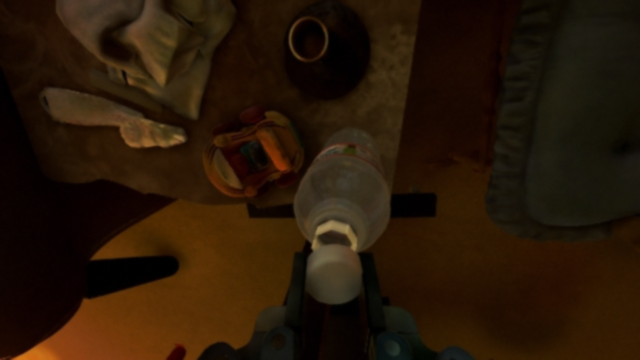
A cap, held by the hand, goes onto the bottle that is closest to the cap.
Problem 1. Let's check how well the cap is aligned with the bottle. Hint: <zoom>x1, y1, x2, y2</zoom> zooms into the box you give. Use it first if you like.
<zoom>250, 200, 380, 330</zoom>
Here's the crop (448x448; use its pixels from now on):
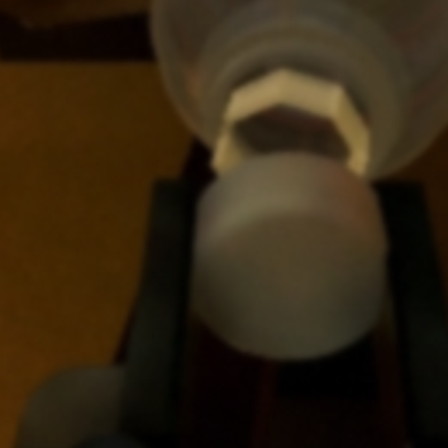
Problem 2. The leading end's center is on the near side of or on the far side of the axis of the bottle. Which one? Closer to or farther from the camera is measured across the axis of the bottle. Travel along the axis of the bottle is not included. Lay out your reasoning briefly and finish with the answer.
Leading end at (288, 232), bottle at (287, 162)
Gap along the axis ≈ 4.6 mm
Pushed straight on, it lands at (292, 212)
Its miss has a component of 47.6 px to the far side
Scale that way ≈ 5.62 px/mm
Offset = 47.6 / 5.62 = 8.5 mm
Answer: far side
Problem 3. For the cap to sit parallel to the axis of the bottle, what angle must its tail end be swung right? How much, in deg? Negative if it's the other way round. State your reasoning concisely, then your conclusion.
Leading end at (288, 232)
10 mm back along its center line: (291, 283)
If it were straight, that would be at (280, 282)
The difference has a component of 10.9 px right
At about 7.56 px/mm, that's 10.9 / 7.56 = 1.4 mm
Its tail end leans asin(1.4 / 10) = 8° that way, so its leading end points left
Answer: -8
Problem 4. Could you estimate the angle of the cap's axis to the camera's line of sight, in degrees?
40 degrees
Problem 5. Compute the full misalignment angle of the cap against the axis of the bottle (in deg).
8 degrees
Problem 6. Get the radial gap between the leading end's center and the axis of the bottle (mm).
8.7 mm
